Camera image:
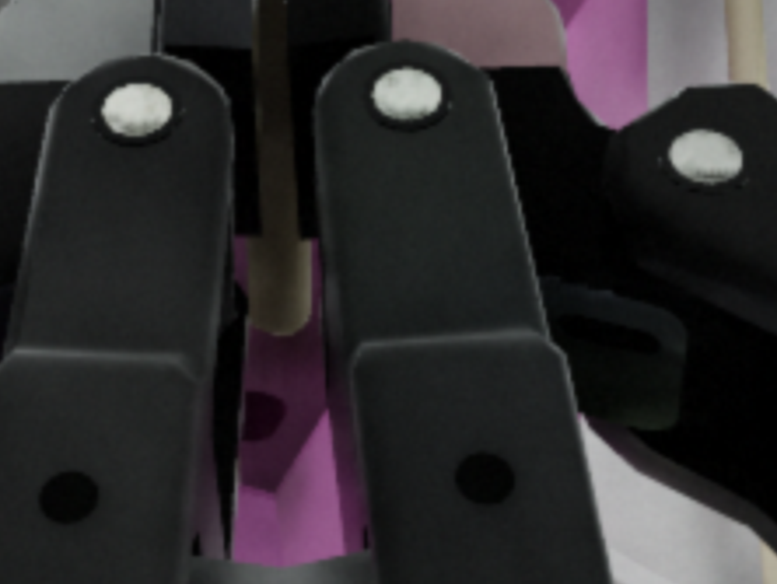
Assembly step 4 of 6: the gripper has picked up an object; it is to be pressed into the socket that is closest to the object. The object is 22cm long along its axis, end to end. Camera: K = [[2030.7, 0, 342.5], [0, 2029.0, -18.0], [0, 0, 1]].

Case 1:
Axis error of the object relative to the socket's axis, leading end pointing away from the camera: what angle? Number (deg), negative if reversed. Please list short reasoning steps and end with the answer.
If it were straight, the object would be seen about 50° from end-on
It's seen about 60° from end-on
Its tail end leans 60 - 50 = 10° farther from the camera, so its leading end points closer to the camera
Answer: -10
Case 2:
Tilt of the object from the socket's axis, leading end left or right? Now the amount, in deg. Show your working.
Leading end at (280, 322)
20 mm back along its center line: (276, 98)
If it were straight, that would be at (253, 123)
The difference has a component of 26.5 px right
At about 12.93 px/mm, that's 26.5 / 12.93 = 2.0 mm
Its tail end leans asin(2.0 / 20) = 6° that way, so its leading end points left
Answer: 6 degrees left
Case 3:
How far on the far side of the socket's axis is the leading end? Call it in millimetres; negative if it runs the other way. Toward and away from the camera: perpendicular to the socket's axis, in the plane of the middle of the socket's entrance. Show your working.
Leading end at (280, 322), socket at (249, 415)
Gap along the axis ≈ 1.2 mm
Pushed straight in, it lands at (281, 333)
Its miss has a component of 76.5 px farther from the camera
Scale that way ≈ 8.46 px/mm
Offset = 76.5 / 8.46 = 9.0 mm
Answer: +9.0
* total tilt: 12 degrees
